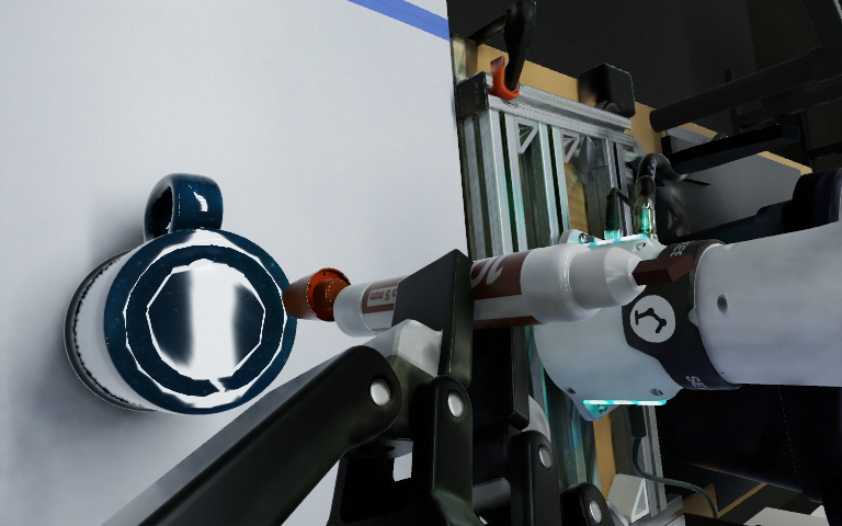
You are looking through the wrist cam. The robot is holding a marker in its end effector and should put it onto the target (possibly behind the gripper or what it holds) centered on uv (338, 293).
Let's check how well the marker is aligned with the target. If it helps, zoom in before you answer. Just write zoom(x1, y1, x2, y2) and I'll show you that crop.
zoom(300, 260, 410, 370)
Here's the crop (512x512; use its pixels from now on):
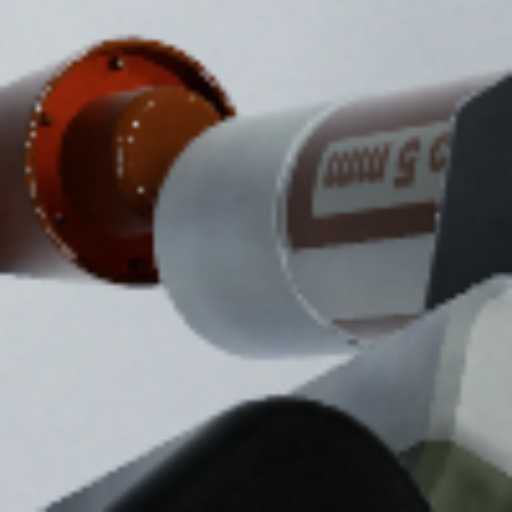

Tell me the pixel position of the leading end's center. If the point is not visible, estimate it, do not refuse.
x=259, y=237

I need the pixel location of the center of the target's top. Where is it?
x=178, y=154

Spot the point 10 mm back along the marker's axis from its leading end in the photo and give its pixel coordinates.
x=334, y=227

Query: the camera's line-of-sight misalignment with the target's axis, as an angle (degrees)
32

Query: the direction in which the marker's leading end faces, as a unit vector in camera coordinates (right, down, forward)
[-0.63, 0.14, 0.77]

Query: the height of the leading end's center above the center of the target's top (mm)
1.4

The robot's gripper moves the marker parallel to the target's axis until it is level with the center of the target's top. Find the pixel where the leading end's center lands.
x=248, y=238

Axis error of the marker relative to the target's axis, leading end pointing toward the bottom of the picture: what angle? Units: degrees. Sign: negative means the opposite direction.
0

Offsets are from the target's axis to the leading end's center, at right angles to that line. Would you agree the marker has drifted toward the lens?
No

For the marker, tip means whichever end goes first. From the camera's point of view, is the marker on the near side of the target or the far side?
The far side.

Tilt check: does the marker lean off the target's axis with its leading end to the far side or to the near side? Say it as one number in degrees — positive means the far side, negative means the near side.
1

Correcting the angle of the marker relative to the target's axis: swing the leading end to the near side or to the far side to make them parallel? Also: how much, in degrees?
1 degree to the near side

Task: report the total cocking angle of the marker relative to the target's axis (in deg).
1
